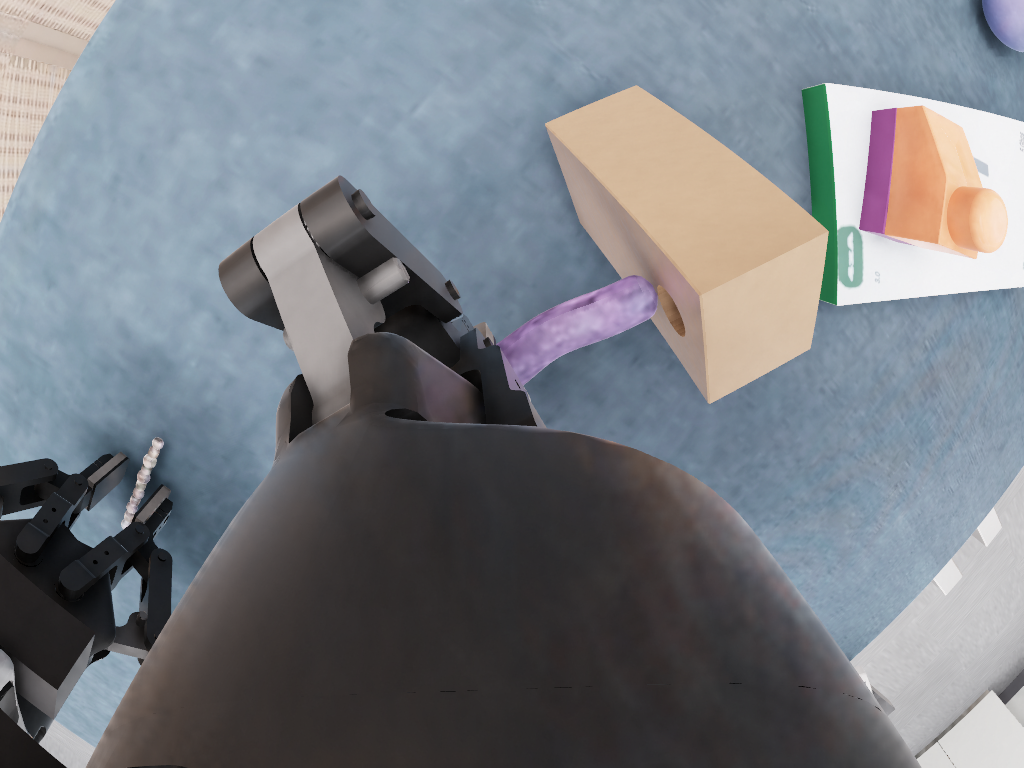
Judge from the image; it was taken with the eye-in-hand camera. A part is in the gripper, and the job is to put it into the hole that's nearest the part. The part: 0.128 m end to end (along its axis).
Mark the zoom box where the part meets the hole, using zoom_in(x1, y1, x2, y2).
zoom_in(460, 200, 690, 430)
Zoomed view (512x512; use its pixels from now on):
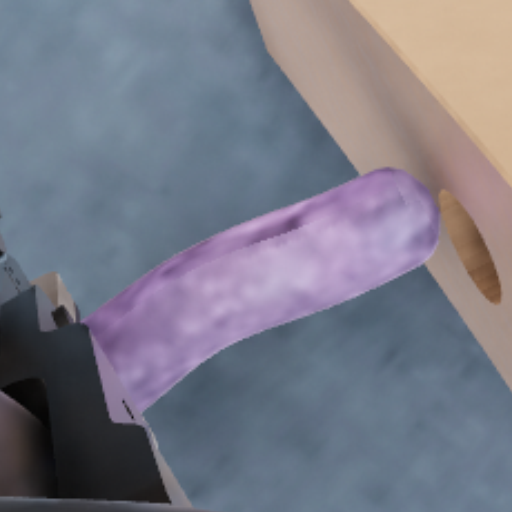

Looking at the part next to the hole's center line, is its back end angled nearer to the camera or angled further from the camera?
further

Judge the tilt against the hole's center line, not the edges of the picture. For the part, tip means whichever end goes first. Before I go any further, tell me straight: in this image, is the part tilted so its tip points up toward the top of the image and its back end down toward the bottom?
No

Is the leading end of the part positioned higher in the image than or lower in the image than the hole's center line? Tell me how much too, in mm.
higher, 7.5 mm

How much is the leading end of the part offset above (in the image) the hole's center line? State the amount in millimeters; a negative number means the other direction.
7.5

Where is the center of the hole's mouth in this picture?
(470, 247)

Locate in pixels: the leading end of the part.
(435, 203)

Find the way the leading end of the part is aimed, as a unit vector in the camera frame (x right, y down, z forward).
[0.88, -0.38, -0.28]

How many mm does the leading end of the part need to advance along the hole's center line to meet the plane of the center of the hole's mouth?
1.5 mm

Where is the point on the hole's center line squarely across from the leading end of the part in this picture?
(460, 252)

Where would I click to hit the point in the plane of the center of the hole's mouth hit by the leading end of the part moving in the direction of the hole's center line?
(445, 198)
